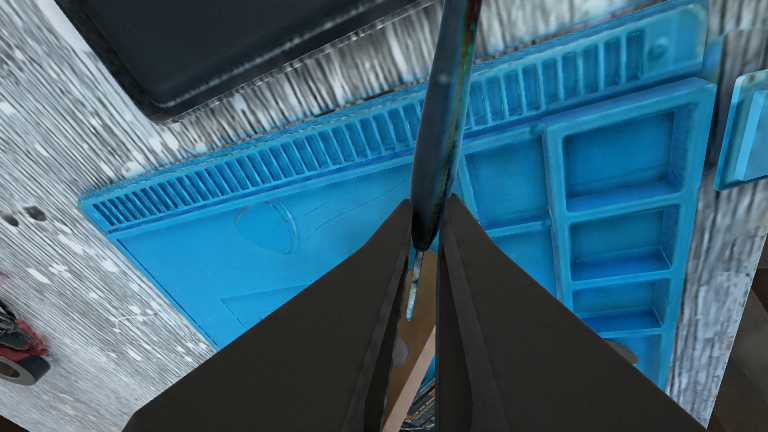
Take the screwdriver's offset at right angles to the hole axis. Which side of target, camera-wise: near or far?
Far.
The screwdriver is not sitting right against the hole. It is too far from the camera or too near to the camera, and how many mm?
Too far from the camera, by 2.9 mm.
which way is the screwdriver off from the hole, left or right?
right
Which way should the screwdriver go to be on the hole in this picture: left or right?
left
